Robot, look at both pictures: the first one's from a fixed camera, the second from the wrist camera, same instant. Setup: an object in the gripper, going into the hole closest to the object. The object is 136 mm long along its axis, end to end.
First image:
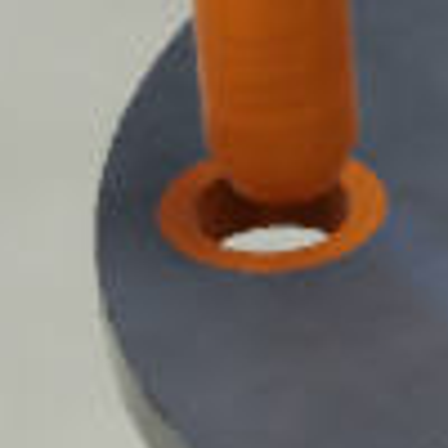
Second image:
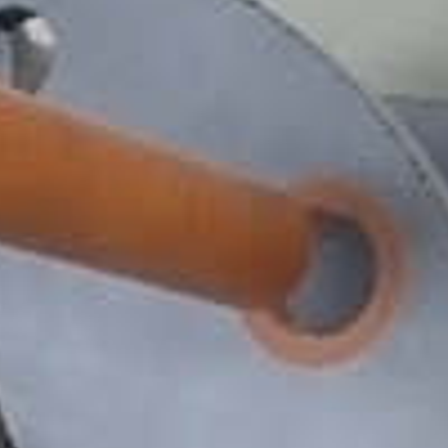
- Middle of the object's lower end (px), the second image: (271, 252)
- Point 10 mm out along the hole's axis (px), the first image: (264, 100)
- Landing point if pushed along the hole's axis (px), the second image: (293, 259)
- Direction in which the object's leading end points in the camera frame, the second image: [0.48, 0.23, 0.85]
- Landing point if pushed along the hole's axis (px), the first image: (289, 224)
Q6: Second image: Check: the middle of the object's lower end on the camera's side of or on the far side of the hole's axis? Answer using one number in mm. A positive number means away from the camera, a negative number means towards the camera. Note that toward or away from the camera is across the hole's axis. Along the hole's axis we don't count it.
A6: 2.8
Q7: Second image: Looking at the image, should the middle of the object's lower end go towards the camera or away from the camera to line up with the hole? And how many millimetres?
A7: Towards, 2.8 mm
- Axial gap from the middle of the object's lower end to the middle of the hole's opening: 4.7 mm
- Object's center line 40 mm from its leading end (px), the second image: (61, 185)
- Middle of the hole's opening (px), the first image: (272, 208)
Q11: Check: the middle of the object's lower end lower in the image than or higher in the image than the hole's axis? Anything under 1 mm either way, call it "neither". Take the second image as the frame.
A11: neither
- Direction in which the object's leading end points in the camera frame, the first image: [0.05, 0.78, 0.63]
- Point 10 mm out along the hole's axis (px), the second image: (271, 259)
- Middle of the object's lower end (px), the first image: (285, 174)
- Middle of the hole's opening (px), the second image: (317, 272)
